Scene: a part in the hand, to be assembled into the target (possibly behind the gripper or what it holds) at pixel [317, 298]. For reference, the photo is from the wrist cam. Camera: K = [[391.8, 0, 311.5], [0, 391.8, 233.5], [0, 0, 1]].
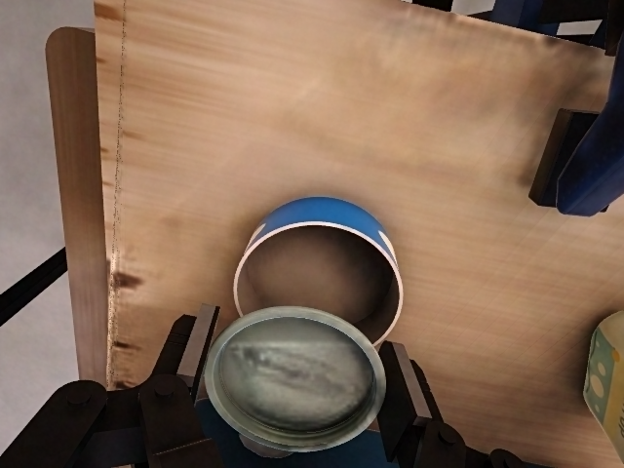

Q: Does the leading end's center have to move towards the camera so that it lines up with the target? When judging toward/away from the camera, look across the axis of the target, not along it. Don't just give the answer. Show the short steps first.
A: Leading end at (296, 370), target at (317, 298)
Gap along the axis ≈ 8.2 mm
Pushed straight in, it lands at (298, 355)
Its miss has a component of 58.4 px away from the camera
Scale that way ≈ 2.06 px/mm
Offset = 58.4 / 2.06 = 28.3 mm
=> Yes
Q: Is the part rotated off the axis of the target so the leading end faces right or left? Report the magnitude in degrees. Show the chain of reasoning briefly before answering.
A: Leading end at (296, 370)
10 mm back along its center line: (293, 390)
If it were straight, that would be at (293, 391)
The difference has a component of 0.1 px right
At about 2.8 px/mm, that's 0.1 / 2.8 = 0.0 mm
Its back end leans asin(0.0 / 10) = 0° that way
=> 0 deg
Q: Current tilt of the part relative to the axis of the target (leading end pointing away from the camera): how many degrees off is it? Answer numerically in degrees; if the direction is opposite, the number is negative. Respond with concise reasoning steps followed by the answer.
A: If it were straight, the part would be seen about 46° from end-on
It's seen about 42° from end-on
Its back end leans 46 - 42 = 4° towards the camera, so its leading end points away from the camera
=> 4
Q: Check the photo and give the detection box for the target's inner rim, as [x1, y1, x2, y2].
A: [236, 225, 399, 359]
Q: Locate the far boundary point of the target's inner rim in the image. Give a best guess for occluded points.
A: (309, 359)
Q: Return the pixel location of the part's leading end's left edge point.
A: (222, 361)
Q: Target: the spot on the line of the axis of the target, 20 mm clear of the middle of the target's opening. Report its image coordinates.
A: (313, 335)
